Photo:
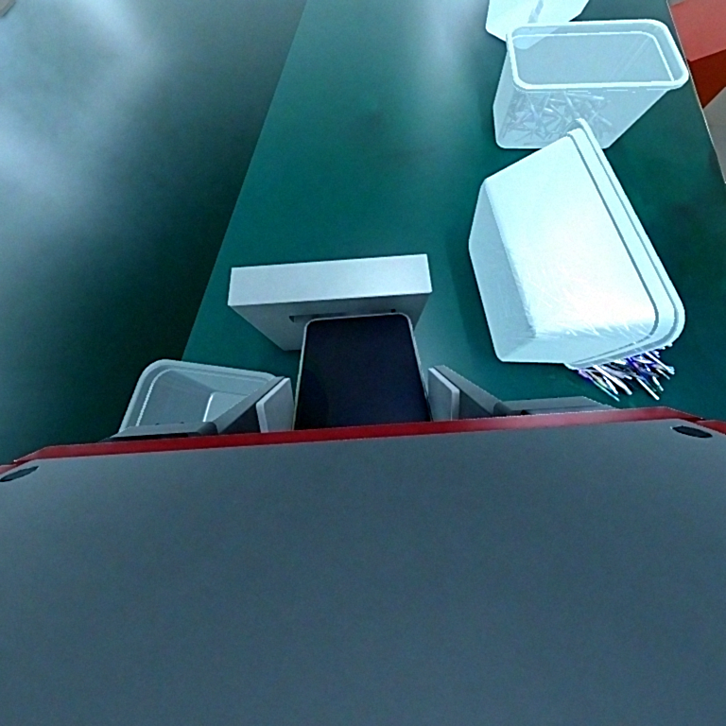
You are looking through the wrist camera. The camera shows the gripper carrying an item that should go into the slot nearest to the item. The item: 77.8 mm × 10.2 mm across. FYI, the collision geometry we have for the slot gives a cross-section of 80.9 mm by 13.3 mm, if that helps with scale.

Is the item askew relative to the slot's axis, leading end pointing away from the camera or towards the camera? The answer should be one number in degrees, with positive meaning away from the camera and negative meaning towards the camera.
19.8

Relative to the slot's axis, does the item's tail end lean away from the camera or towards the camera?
towards

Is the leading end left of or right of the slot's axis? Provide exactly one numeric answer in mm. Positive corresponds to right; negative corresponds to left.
11

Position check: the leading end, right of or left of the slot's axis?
right

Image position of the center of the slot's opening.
[342, 316]

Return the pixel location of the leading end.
[357, 318]

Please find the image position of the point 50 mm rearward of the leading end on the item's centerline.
[359, 374]

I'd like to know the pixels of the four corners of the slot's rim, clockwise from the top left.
[287, 315], [396, 308], [395, 316], [293, 323]

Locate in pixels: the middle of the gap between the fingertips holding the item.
[360, 395]

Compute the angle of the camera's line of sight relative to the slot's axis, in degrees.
63.5°

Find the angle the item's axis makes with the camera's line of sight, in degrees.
44.4°

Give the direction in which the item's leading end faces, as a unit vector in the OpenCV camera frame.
[-0.05, -0.82, 0.57]

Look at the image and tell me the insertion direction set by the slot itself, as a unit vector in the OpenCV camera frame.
[-0.05, -0.97, 0.26]

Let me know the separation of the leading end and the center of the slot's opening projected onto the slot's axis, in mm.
3 mm

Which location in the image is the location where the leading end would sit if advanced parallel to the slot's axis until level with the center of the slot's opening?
[356, 315]

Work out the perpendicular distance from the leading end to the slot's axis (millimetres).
11 mm
